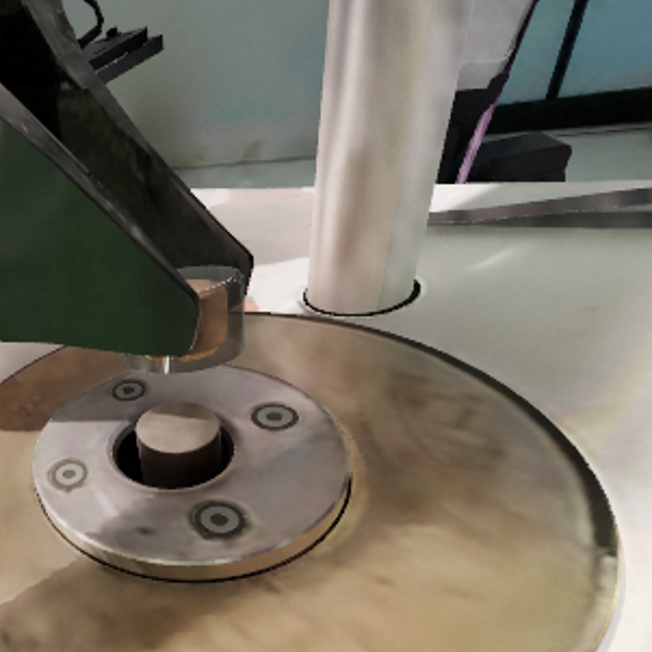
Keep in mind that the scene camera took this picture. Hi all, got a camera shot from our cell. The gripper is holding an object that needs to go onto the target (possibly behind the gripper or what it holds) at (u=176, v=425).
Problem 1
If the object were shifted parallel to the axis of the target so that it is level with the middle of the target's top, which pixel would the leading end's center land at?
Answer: [186, 406]
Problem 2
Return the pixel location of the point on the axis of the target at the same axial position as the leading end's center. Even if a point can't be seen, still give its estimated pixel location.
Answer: [170, 371]
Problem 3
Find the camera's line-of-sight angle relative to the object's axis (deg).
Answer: 68°
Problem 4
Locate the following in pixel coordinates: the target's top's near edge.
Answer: [178, 452]
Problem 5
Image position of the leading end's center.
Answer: [181, 353]
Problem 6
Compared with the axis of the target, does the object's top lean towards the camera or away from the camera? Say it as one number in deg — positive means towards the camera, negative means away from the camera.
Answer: -14
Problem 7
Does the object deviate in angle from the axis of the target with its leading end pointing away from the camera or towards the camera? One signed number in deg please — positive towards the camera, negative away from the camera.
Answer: 14
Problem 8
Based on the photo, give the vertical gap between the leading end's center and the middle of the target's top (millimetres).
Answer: 17 mm
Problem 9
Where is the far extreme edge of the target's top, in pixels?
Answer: [173, 400]
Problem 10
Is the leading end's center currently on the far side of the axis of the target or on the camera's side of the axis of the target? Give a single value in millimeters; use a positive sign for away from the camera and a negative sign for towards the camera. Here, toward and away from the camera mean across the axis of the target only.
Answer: 6
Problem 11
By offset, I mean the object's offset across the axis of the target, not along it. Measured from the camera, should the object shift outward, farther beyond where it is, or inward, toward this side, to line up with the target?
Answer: Inward
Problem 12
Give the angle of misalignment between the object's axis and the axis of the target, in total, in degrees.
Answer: 14°
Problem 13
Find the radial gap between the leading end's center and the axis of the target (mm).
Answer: 7 mm
